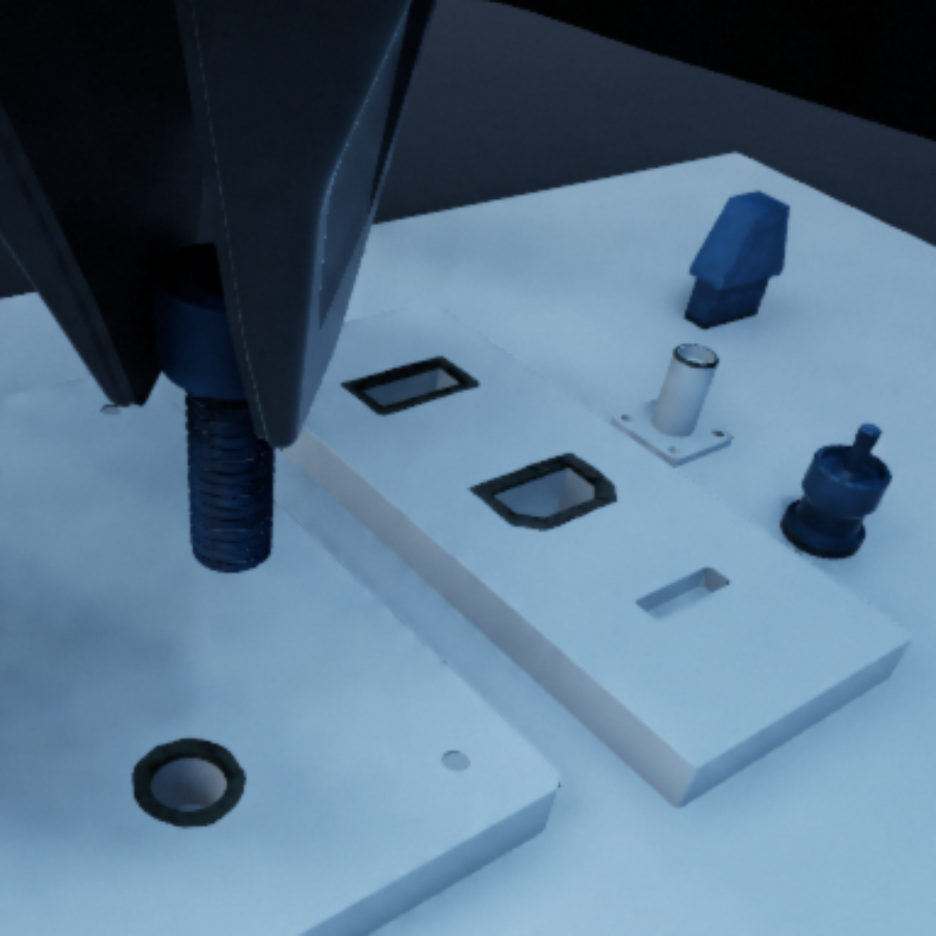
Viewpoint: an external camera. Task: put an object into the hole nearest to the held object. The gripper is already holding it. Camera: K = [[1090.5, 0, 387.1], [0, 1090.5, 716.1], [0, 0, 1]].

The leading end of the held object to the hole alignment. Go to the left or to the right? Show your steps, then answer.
Bottom at (231, 547), hole at (188, 781)
Gap along the axis ≈ 30.9 mm
Pushed straight in, it lands at (230, 752)
Its miss has a component of 41.7 px to the right
Scale that way ≈ 8.55 px/mm
Offset = 41.7 / 8.55 = 4.9 mm
Answer: Left
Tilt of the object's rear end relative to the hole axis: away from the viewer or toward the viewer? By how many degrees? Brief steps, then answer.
If it were straight, the object would be seen about 52° from end-on
It's seen about 51° from end-on
Its rear end leans 52 - 51 = 1° toward the viewer, so its bottom points away from the viewer
Answer: Toward, 1°
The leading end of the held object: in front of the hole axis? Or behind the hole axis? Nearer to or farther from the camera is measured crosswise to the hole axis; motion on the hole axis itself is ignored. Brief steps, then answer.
Bottom at (231, 547), hole at (188, 781)
Gap along the axis ≈ 30.9 mm
Pushed straight in, it lands at (230, 752)
Its miss has a component of 28.1 px away from the viewer
Scale that way ≈ 6.4 px/mm
Offset = 28.1 / 6.4 = 4.4 mm
Answer: Behind
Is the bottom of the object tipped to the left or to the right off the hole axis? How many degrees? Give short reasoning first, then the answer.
Bottom at (231, 547)
20 mm back along its center line: (231, 364)
If it were straight, that would be at (233, 362)
The difference has a component of 1.9 px to the left
At about 11.67 px/mm, that's 1.9 / 11.67 = 0.2 mm
Its rear end leans asin(0.2 / 20) = 1° that way, so its bottom points to the right
Answer: Right, 1°
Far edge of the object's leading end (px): (230, 522)
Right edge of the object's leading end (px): (272, 547)
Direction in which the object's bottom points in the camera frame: [-0.10, 0.68, 0.73]
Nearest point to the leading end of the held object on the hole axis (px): (181, 574)
